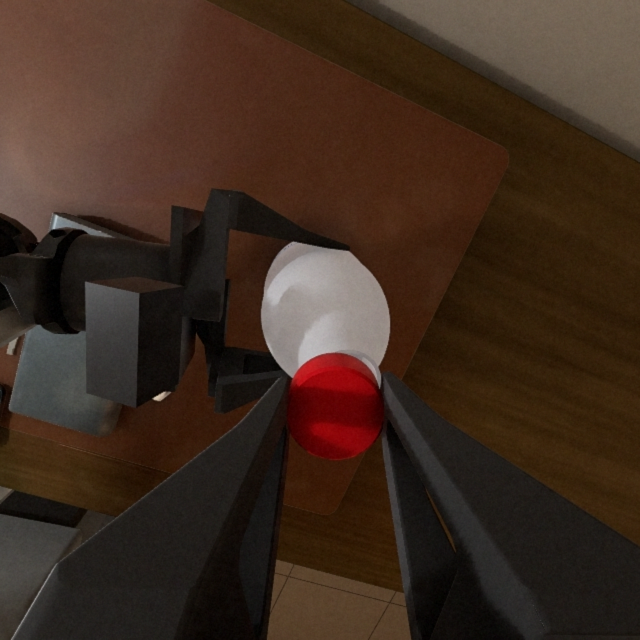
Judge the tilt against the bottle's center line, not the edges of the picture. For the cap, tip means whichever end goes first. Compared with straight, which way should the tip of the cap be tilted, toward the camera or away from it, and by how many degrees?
Toward the camera, 5°
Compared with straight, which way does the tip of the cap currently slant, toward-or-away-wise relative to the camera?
Away from the camera
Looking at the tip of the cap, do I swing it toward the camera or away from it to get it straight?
Toward
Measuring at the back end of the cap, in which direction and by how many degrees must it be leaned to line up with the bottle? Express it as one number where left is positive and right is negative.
-3°
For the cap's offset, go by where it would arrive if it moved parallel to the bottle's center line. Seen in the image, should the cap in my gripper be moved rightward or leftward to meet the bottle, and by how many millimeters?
Rightward, 5 mm
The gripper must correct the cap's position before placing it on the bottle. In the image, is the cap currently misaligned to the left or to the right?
To the left
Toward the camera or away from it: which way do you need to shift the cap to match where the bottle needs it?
Toward
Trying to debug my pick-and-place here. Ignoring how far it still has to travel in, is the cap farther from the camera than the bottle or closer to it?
Farther
